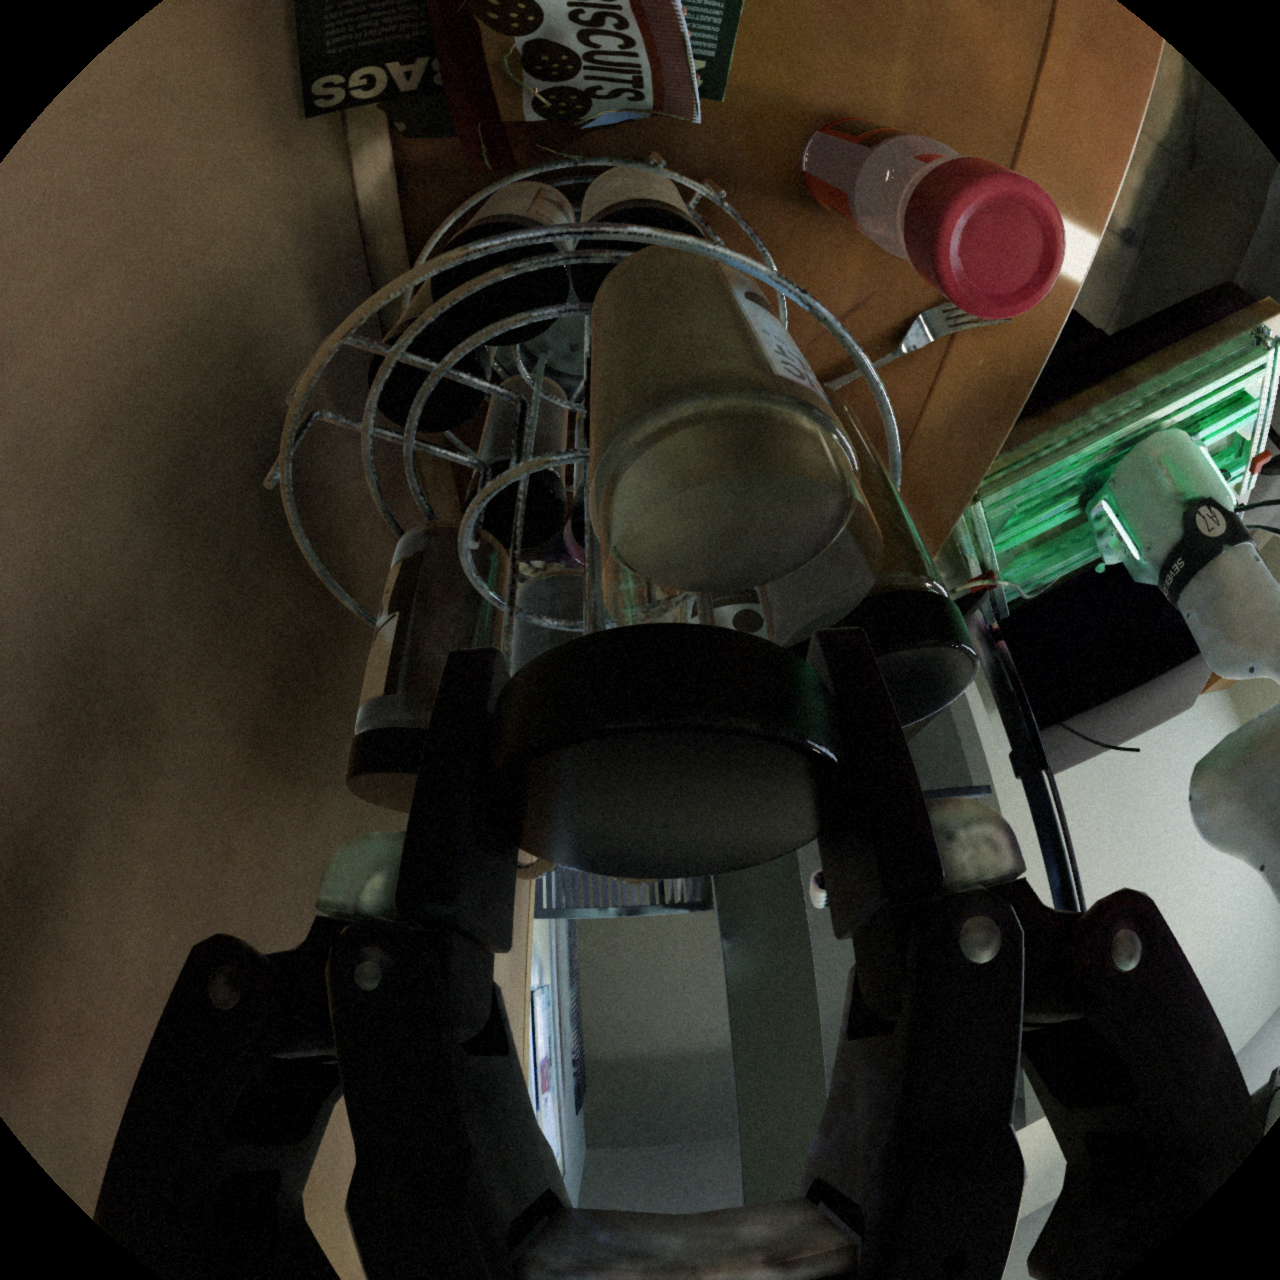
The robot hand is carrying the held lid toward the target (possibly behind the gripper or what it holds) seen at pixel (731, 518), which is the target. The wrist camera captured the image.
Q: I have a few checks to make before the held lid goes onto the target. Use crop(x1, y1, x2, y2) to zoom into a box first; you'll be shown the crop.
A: crop(280, 120, 1010, 850)
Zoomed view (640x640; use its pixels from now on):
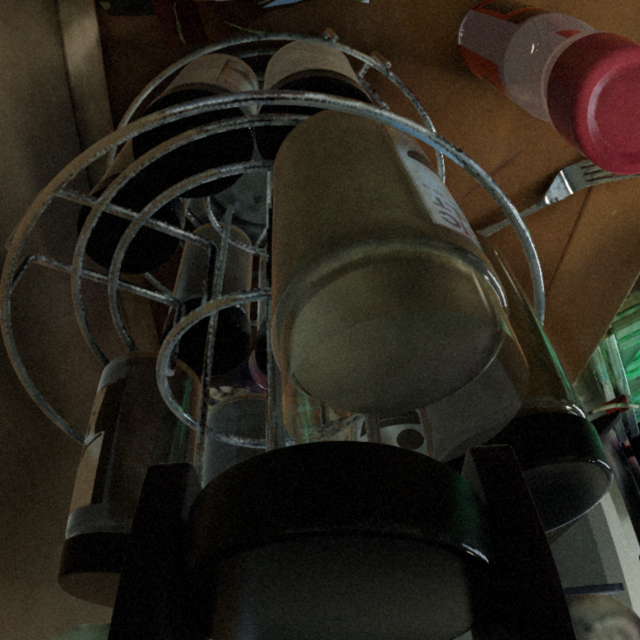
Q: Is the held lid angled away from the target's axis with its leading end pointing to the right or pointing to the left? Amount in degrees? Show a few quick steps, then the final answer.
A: Leading end at (336, 543)
10 mm back along its center line: (338, 603)
If it were straight, that would be at (342, 607)
The difference has a component of 2.3 px to the left
At about 7.04 px/mm, that's 2.3 / 7.04 = 0.3 mm
Its tail end leans asin(0.3 / 10) = 2° that way, so its leading end points to the right
Final answer: Right, 2 degrees
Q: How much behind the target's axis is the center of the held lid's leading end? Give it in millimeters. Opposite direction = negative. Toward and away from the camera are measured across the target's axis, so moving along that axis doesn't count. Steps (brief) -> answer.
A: Leading end at (336, 543), target at (395, 349)
Gap along the axis ≈ 31.3 mm
Pushed straight on, it lands at (322, 385)
Its miss has a component of 24.2 px away from the viewer
Scale that way ≈ 3.75 px/mm
Offset = 24.2 / 3.75 = 6.5 mm
Final answer: 6.5
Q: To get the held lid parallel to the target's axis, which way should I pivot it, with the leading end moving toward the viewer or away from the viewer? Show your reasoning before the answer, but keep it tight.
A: If it were straight, the held lid would be seen about 68° from end-on
It's seen about 58° from end-on
Its tail end leans 68 - 58 = 10° toward the viewer, so its leading end points away from the viewer
Final answer: Toward
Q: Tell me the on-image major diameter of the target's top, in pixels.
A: 211 px
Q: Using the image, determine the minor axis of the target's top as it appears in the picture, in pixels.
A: 149 px
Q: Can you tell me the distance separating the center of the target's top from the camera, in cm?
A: 8.5 cm
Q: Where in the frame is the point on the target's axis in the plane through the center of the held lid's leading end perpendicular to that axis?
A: (430, 511)
